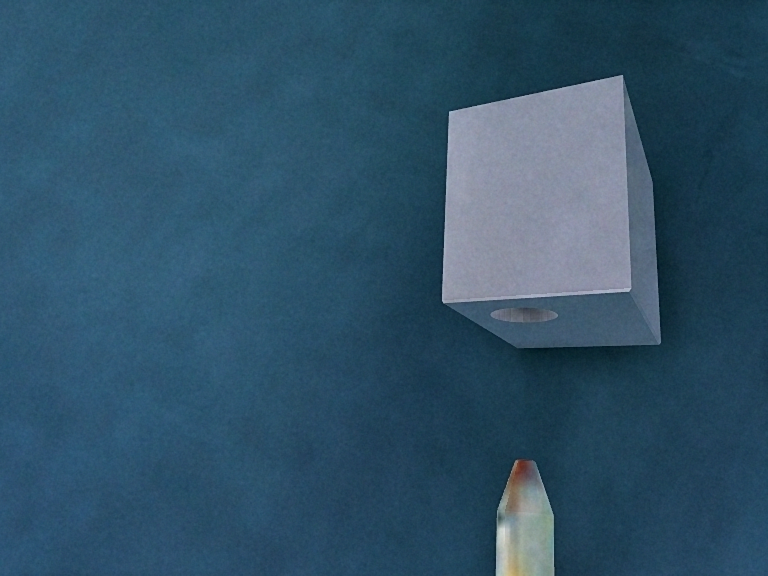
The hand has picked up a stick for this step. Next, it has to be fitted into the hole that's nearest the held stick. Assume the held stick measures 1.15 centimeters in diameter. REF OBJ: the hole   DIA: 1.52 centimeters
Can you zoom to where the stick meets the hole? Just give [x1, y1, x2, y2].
[260, 186, 650, 576]
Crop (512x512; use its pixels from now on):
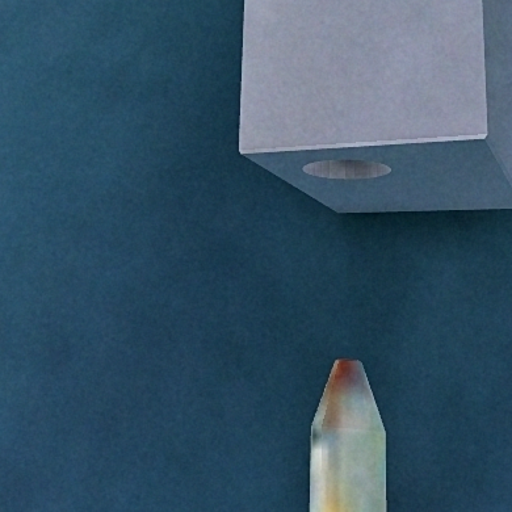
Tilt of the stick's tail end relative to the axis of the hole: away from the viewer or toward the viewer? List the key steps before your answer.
If it were straight, the stick would be seen about 89° from end-on
It's seen about 84° from end-on
Its tail end leans 89 - 84 = 5° toward the viewer, so its leading end points away from the viewer
Answer: toward
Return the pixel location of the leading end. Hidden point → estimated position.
(348, 360)
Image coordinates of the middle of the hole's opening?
(346, 169)
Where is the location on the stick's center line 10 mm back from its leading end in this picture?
(348, 424)
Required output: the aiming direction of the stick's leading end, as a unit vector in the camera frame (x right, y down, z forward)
[0.08, -0.94, 0.34]
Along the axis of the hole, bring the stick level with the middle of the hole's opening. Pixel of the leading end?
(349, 167)
